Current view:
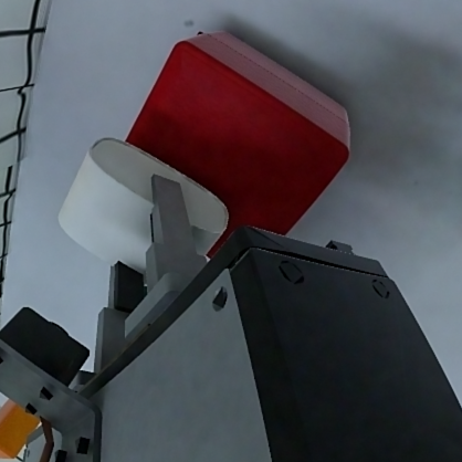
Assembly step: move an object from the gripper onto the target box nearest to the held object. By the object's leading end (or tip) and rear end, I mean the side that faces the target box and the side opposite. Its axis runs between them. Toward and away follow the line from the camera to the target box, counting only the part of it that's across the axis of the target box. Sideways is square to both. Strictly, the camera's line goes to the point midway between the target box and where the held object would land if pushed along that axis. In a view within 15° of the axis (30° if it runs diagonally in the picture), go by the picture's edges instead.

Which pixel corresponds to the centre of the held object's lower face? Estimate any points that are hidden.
[152, 198]
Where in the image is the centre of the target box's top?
[212, 174]
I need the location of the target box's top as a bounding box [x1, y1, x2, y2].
[116, 60, 330, 269]
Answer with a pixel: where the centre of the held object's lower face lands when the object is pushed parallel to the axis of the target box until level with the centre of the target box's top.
[169, 180]
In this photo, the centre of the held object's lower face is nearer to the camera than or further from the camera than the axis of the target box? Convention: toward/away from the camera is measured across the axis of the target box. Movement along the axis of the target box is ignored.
Further
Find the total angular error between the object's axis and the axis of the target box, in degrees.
10
